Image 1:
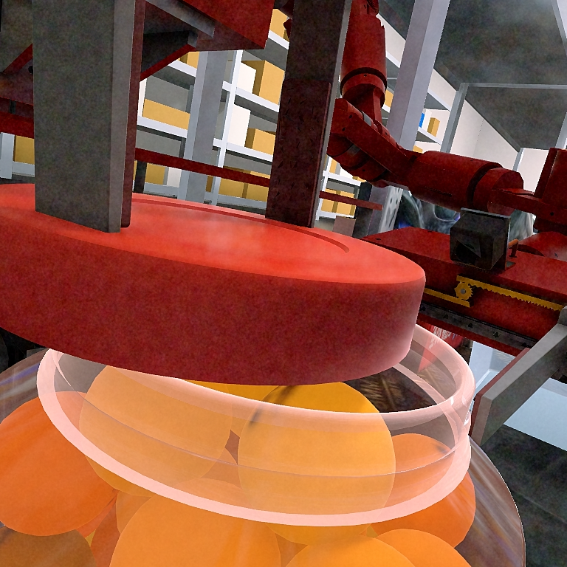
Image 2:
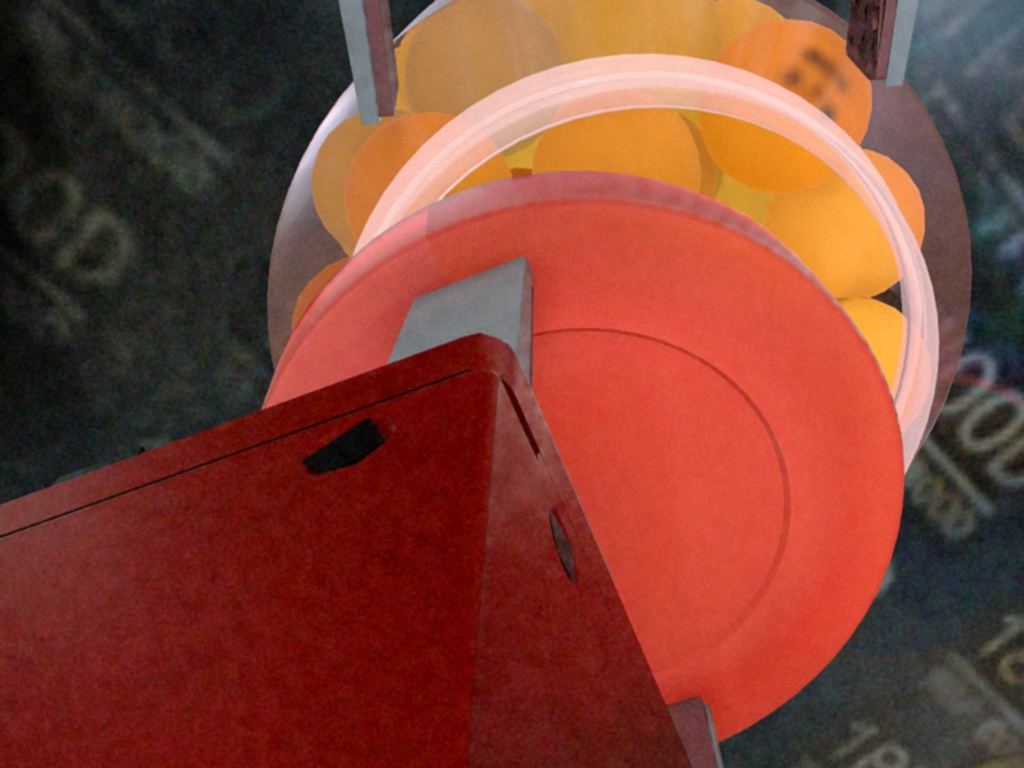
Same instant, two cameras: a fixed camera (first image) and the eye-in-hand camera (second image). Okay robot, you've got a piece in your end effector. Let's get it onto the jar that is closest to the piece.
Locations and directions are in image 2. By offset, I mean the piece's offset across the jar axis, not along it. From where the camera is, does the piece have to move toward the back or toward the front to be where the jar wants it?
front
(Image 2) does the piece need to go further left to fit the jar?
no
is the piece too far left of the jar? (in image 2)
yes
